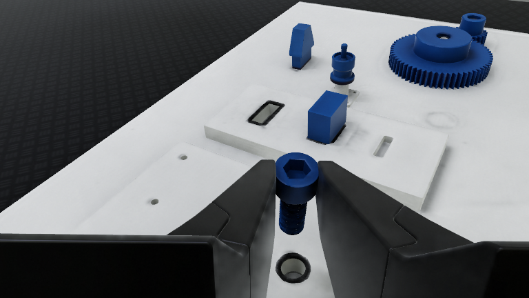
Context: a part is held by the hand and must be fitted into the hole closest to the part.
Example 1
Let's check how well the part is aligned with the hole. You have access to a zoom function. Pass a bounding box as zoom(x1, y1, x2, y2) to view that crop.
zoom(230, 118, 410, 298)
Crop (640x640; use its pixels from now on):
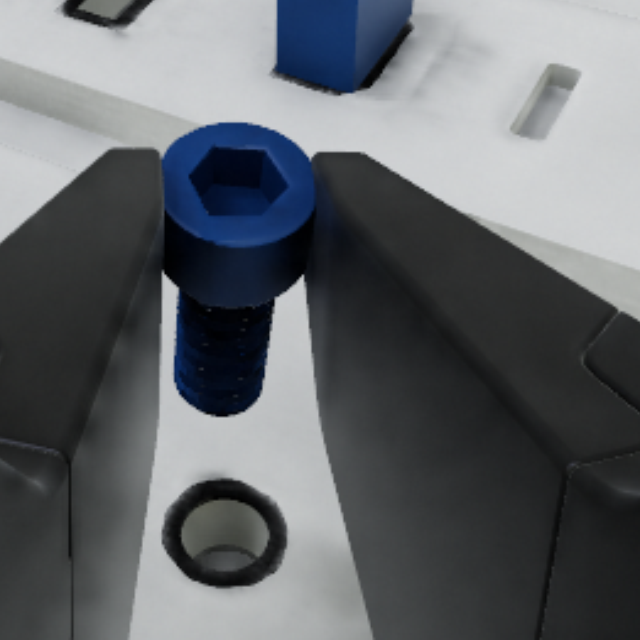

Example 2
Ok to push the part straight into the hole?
Not yet. Swing the part's rear end 4 degrees left and 8 degrees away from the camera, pivoting on its bottom. Then guide it straight in.

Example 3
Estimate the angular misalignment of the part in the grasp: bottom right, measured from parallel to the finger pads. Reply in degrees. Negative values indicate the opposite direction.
0
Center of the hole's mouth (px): (224, 532)
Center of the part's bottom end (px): (218, 379)
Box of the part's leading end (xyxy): [173, 341, 263, 419]
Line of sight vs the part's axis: 32 degrees
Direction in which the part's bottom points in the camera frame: [0.00, 0.68, 0.73]
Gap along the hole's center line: 23.0 mm
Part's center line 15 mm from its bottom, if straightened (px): (214, 262)
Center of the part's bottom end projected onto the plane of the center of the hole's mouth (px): (222, 529)
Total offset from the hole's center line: 0.3 mm
